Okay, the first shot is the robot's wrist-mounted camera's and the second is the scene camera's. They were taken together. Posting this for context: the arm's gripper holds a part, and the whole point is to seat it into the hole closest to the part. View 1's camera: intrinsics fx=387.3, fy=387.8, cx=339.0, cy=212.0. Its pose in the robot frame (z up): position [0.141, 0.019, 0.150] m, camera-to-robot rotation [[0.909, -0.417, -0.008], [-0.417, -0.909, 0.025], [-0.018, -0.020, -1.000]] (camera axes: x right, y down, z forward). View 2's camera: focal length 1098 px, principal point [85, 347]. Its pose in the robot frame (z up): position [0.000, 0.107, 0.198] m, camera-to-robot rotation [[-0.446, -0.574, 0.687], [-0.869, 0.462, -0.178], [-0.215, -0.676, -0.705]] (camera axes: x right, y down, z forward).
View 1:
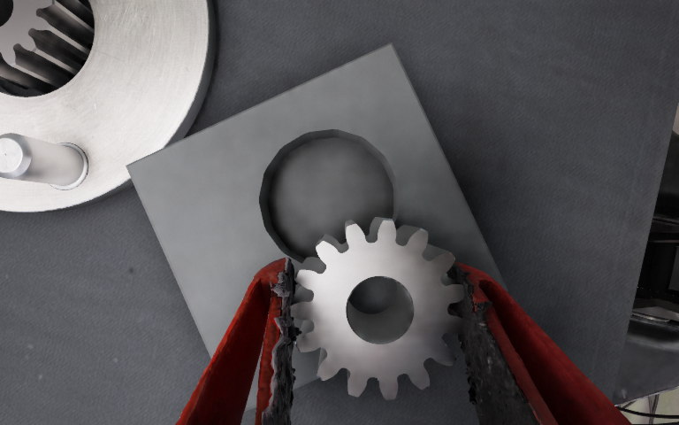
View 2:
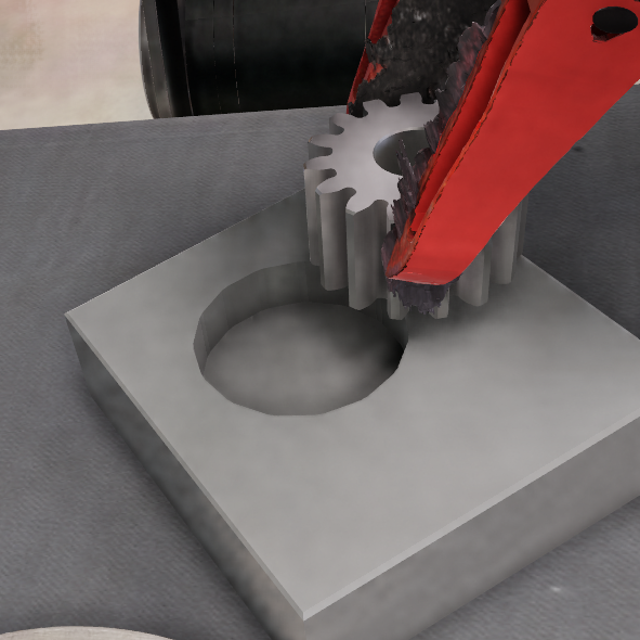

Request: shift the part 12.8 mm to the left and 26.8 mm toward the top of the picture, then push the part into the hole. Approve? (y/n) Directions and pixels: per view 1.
Yes. It's already straight, so go ahead.
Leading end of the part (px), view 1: [371, 288]
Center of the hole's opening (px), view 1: [329, 199]
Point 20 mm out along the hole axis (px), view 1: [325, 195]
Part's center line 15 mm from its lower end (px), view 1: [375, 299]
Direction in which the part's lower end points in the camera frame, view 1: [0.00, 0.00, 1.00]
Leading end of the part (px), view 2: [413, 250]
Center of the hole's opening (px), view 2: [298, 334]
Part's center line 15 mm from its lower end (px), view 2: [414, 193]
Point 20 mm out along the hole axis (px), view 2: [290, 264]
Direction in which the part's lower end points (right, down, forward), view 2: [0.19, 0.69, 0.70]
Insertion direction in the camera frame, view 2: [0.22, 0.68, 0.70]
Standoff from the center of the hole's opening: 5.4 mm
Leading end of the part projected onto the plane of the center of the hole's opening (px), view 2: [413, 268]
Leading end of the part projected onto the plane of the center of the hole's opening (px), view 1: [370, 285]
